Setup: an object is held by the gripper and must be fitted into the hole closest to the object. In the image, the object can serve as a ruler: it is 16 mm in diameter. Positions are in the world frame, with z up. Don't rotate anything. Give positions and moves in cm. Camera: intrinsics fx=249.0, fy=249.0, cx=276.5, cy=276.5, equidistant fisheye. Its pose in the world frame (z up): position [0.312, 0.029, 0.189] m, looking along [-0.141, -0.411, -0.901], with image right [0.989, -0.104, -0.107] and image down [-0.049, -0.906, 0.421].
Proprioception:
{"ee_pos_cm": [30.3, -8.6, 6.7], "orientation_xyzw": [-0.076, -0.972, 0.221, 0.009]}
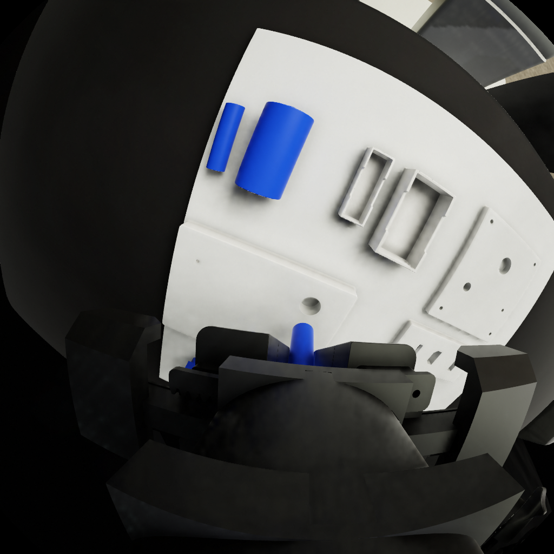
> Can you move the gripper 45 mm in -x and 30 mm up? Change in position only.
[-4.5, 0.0, 3.0]
